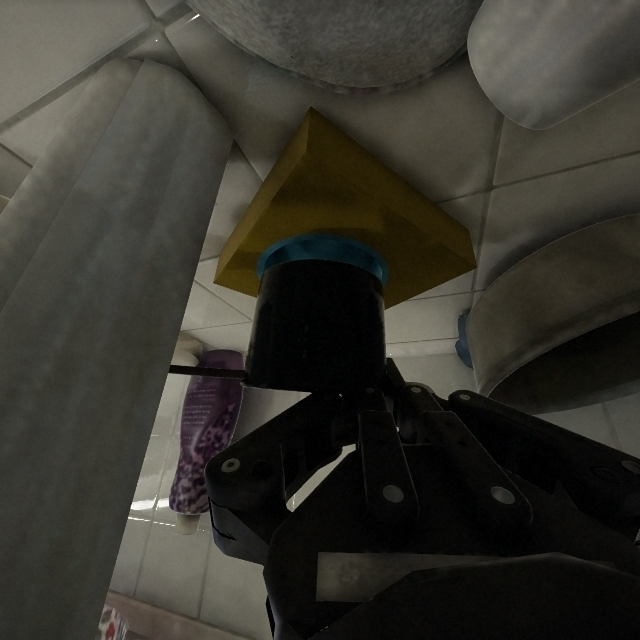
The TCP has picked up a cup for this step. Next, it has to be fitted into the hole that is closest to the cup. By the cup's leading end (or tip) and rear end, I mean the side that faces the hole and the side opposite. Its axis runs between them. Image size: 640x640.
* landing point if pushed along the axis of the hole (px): [322, 266]

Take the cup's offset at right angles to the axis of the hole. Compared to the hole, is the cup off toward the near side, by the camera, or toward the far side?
Toward the near side, 13.5 mm.

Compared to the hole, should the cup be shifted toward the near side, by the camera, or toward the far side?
Toward the far side, 13.5 mm.
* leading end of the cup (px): [322, 283]

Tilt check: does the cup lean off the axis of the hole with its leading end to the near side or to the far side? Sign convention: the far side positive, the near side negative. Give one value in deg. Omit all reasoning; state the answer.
-11

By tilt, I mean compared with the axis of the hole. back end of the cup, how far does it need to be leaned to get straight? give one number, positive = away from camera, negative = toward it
-11°
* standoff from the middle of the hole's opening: 11.7 mm
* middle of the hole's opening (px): [322, 278]

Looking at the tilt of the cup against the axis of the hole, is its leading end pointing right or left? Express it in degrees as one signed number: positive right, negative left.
1
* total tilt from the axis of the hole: 11°
